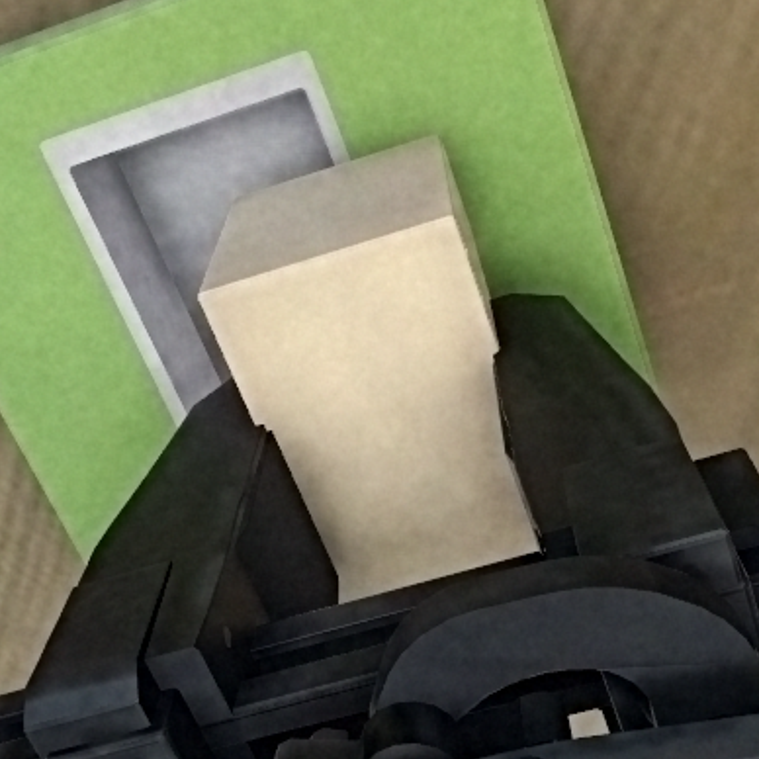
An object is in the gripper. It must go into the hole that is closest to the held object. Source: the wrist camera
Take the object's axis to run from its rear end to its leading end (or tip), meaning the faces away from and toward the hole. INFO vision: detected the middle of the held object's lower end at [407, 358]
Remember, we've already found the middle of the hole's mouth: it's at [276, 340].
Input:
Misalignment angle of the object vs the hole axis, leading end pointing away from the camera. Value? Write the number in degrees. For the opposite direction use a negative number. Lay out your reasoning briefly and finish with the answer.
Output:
If it were straight, the object would be seen about 30° from end-on
It's seen about 30° from end-on
Its rear end leans 30 - 30 = 0°
Final answer: 0

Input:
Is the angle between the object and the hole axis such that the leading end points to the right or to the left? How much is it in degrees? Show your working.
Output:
Leading end at [407, 358]
20 mm back along its center line: [410, 439]
If it were straight, that would be at [407, 438]
The difference has a component of 2.4 px to the right
At about 7.91 px/mm, that's 2.4 / 7.91 = 0.3 mm
Its rear end leans asin(0.3 / 20) = 1° that way, so its leading end points to the left
Final answer: 1 degree left

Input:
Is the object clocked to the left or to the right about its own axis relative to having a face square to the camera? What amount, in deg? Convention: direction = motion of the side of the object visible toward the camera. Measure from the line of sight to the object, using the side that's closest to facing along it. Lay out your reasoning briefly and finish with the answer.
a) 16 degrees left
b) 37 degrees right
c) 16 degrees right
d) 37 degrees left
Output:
Across its leading end, its midline runs from [312, 386] to [504, 330]
Square to the camera, that would run from [306, 361] to [508, 355]
So it's rolled about 16° to the left
Final answer: a

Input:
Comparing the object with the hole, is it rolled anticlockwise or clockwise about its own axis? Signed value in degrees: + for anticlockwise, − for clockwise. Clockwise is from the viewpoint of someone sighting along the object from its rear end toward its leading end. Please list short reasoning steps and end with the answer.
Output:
Across its leading end, its midline runs from [312, 386] to [504, 330]
Matched to the hole, that would run from [312, 387] to [504, 328]
So it's rolled about 1° clockwise
Final answer: -1
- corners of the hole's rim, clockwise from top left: [67, 167], [303, 86], [461, 492], [253, 551]
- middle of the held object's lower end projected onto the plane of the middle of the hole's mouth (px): [407, 354]
